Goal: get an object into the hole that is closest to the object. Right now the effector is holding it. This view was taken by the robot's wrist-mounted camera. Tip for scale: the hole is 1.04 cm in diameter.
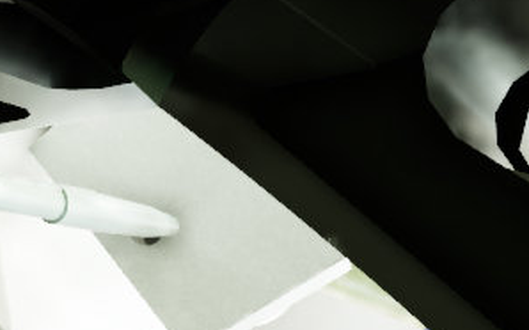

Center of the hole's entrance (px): (144, 228)
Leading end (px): (169, 225)
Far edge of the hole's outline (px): (128, 221)
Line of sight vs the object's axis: 32°
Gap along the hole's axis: 1.9 mm
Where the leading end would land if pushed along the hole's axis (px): (170, 226)
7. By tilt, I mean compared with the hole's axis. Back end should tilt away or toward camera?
toward
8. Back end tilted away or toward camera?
away
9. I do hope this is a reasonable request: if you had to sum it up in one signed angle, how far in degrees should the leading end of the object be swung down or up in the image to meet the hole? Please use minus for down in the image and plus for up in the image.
-9°
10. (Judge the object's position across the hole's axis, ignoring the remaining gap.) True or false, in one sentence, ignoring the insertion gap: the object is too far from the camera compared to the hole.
False, it is not too far from the camera.
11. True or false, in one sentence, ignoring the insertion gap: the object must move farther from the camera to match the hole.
True, it must move farther from the camera.
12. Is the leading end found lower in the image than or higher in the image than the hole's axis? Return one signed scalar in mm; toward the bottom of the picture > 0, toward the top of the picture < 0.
-4.0
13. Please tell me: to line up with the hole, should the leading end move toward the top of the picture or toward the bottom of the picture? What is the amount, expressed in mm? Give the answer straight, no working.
4.0 mm down
